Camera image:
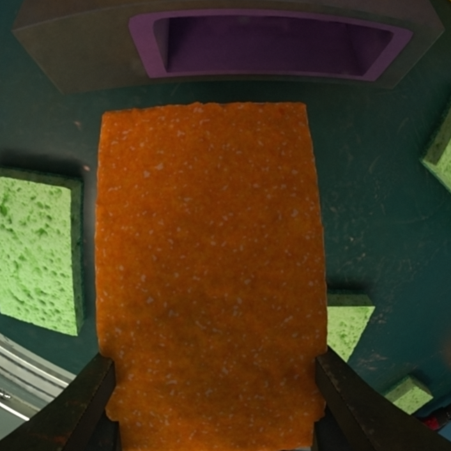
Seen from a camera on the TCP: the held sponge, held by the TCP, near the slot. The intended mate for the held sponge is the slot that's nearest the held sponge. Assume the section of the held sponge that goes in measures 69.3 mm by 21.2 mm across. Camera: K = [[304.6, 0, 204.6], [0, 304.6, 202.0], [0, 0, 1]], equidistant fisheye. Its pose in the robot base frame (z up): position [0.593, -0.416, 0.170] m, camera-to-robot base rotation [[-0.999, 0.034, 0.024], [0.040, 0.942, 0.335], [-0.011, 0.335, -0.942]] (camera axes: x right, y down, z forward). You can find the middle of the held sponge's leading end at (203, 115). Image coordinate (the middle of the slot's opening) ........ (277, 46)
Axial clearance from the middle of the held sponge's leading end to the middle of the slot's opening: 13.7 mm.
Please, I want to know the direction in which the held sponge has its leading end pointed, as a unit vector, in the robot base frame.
[0.01, -0.85, -0.52]

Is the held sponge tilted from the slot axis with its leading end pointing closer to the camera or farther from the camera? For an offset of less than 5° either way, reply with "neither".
neither

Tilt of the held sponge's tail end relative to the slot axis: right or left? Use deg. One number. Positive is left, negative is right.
0

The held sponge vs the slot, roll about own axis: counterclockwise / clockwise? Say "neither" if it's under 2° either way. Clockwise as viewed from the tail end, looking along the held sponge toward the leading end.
neither

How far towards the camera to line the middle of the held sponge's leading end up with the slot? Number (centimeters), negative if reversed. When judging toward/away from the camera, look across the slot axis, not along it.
1.85

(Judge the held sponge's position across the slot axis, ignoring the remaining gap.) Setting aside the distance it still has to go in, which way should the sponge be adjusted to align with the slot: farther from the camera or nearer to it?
Nearer

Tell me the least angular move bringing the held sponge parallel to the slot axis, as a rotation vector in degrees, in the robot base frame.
[0, 0, 0]

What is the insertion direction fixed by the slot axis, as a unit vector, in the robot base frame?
[0.00, -0.86, -0.52]

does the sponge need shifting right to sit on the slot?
yes

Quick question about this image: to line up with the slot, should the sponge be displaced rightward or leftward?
It should be displaced rightward.

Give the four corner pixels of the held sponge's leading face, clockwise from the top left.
(101, 108), (304, 99), (290, 126), (118, 133)

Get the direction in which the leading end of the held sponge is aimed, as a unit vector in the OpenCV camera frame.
[-0.04, -0.98, 0.21]

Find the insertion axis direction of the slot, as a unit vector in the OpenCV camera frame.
[-0.03, -0.98, 0.20]

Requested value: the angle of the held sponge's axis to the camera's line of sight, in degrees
62°

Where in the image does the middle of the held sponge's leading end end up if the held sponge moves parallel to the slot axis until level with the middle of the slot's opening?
(202, 83)
